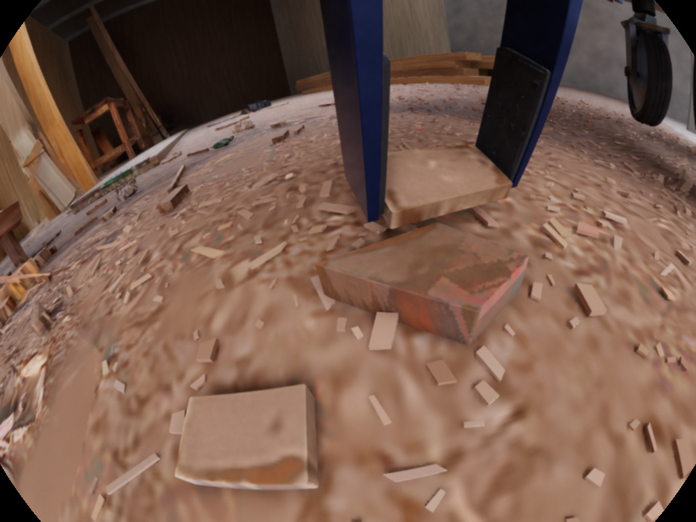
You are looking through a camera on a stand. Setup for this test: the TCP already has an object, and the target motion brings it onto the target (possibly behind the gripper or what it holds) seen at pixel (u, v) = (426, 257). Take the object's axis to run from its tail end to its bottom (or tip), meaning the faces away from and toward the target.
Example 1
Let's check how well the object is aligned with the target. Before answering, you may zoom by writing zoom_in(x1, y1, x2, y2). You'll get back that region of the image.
zoom_in(230, 70, 580, 420)
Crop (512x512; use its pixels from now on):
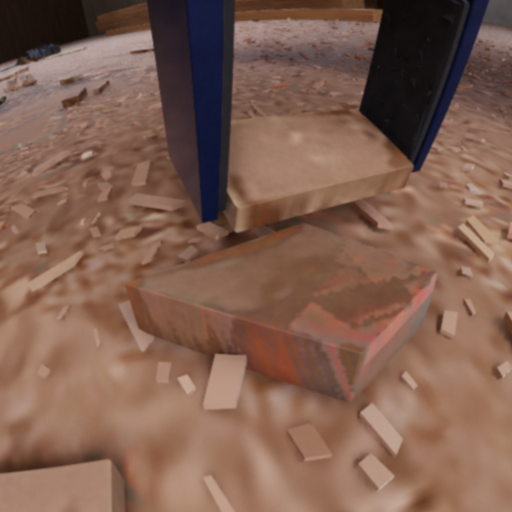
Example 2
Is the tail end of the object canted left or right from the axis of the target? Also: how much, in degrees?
Right, 10°
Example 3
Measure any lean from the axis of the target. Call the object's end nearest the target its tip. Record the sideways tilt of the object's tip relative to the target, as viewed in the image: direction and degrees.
Left, 10°
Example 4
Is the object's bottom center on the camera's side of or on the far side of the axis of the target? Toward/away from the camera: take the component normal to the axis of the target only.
Far side
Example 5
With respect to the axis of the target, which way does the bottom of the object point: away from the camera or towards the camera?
Away
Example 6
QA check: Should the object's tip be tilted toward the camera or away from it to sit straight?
The tip should be tilted 15° toward the camera.
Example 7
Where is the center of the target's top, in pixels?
[287, 274]
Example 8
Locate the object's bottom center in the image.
[299, 166]
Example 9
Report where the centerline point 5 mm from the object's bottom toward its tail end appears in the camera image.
[302, 151]
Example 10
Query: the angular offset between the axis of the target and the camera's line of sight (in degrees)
52°
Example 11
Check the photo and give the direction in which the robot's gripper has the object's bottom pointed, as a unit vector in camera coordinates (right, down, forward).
[0.06, 0.58, 0.81]
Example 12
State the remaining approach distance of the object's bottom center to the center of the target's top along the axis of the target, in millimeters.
5.9 mm
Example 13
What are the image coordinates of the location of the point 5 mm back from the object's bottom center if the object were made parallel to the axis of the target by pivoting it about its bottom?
[298, 149]
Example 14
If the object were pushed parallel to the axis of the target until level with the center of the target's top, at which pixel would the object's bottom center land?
[299, 185]
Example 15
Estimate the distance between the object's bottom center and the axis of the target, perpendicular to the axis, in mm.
41.1 mm
